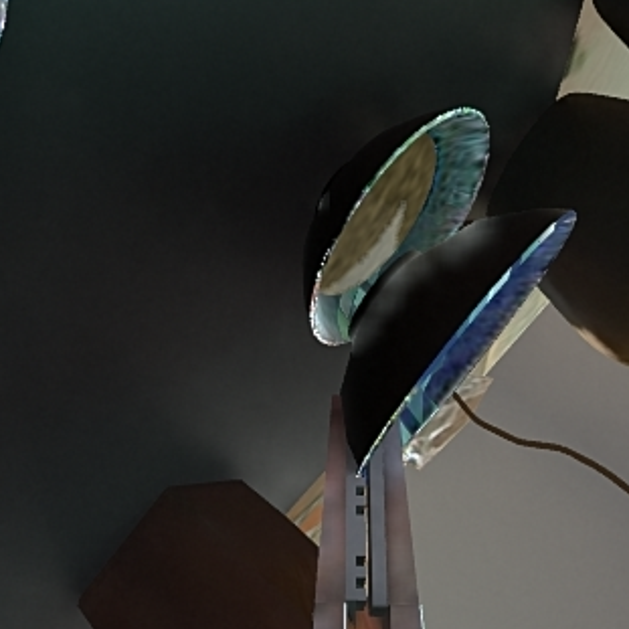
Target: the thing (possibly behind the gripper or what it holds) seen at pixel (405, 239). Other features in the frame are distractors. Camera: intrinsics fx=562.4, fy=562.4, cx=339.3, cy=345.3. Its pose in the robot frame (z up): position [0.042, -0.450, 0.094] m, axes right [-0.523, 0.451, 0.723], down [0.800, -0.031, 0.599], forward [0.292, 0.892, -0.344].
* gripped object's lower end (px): [383, 295]
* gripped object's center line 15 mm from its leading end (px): [428, 329]
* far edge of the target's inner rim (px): [433, 265]
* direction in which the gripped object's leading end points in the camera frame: [-0.75, -0.61, 0.27]
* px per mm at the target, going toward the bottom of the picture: 3.2
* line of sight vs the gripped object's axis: 75 degrees
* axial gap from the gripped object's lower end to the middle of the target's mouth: 16.3 mm
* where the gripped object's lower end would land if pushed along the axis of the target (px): [339, 262]
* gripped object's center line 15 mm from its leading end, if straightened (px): [427, 329]

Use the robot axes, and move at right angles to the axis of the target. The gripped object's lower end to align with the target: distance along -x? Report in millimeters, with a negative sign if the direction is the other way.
+12.5

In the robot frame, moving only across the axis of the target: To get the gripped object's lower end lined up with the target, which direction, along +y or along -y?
+y

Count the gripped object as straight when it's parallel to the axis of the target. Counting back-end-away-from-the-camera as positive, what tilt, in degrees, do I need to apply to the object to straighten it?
-4 degrees

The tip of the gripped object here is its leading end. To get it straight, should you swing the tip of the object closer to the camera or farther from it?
farther

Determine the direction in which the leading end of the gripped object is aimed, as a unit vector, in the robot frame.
[-0.02, -0.08, -1.00]

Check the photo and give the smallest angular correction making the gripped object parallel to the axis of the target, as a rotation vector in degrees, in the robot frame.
[4, -1, 0]

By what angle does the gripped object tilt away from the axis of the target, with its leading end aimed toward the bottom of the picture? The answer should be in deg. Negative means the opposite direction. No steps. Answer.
0

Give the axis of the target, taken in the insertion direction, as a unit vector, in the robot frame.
[0.00, 0.00, -1.00]

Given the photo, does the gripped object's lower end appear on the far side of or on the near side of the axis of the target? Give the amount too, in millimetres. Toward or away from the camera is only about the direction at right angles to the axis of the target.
30.7 mm to the near side

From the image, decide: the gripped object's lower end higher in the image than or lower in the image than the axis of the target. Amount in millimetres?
16.7 mm lower

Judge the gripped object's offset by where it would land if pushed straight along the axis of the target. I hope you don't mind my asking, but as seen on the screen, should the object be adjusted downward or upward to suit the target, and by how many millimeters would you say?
Upward, 16.7 mm
